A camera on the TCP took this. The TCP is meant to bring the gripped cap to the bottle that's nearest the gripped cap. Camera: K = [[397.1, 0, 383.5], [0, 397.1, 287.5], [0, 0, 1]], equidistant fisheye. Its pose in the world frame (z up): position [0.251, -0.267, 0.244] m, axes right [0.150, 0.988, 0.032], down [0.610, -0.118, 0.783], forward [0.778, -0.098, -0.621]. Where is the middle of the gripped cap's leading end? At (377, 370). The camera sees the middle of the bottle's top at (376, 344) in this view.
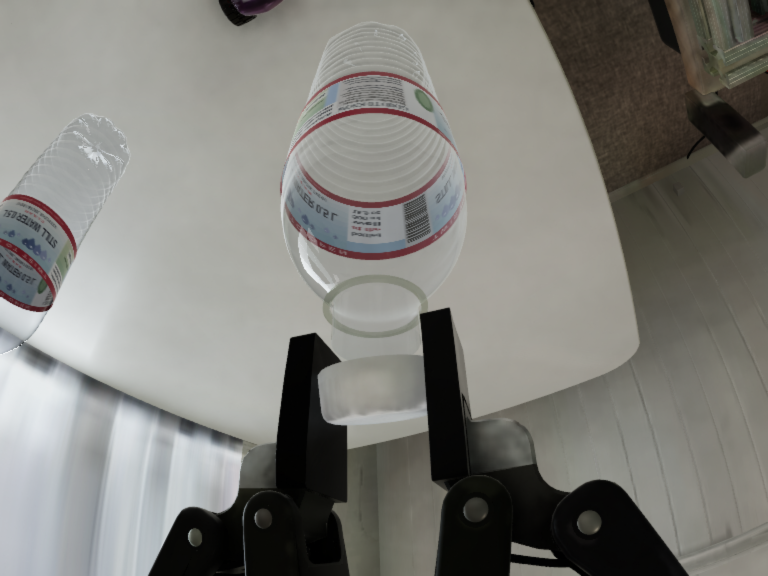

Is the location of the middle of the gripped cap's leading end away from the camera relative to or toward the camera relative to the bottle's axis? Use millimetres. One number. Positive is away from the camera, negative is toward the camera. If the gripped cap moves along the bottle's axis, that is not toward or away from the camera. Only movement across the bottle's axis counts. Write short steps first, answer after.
Leading end at (377, 370), bottle at (376, 344)
Gap along the axis ≈ 7.2 mm
Pushed straight on, it lands at (376, 344)
Its miss has a component of 0.1 px away from the camera
Scale that way ≈ 2.03 px/mm
Offset = 0.1 / 2.03 = 0.0 mm
Final answer: 0.0
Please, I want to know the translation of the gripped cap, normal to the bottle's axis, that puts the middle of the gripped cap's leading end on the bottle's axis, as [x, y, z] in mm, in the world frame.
[-0.1, 0.0, 0.0]
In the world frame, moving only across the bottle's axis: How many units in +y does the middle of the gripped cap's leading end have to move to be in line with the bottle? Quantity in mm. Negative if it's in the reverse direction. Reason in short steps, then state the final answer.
Move right ≈ -0.1 mm, along [0.15, 0.99, 0.00]
Move away from the camera ≈ -0.1 mm, along [0.99, -0.15, 0.00]
y: -0.1 × 0.99 + -0.1 × -0.15 = -0.1 mm
Final answer: -0.1
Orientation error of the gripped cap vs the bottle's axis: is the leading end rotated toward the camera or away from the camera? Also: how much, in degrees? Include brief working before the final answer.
If it were straight, the gripped cap would be seen about 63° from end-on
It's seen about 78° from end-on
Its back end leans 78 - 63 = 15° away from the camera, so its leading end points toward the camera
Final answer: toward, 15°
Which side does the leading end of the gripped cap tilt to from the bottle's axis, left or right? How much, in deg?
left, 5°
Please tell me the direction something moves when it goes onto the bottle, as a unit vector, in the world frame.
[0.00, 0.00, -1.00]
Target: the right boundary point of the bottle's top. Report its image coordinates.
(421, 342)
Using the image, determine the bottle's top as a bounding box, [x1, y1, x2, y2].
[330, 319, 421, 364]
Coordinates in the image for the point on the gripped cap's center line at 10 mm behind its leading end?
(381, 411)
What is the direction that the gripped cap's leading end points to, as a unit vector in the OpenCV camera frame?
[-0.11, -0.91, 0.41]
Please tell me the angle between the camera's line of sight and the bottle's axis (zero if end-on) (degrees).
60°
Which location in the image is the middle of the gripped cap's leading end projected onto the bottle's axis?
(377, 370)
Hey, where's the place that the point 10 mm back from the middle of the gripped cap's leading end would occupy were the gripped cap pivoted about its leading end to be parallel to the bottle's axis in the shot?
(378, 409)
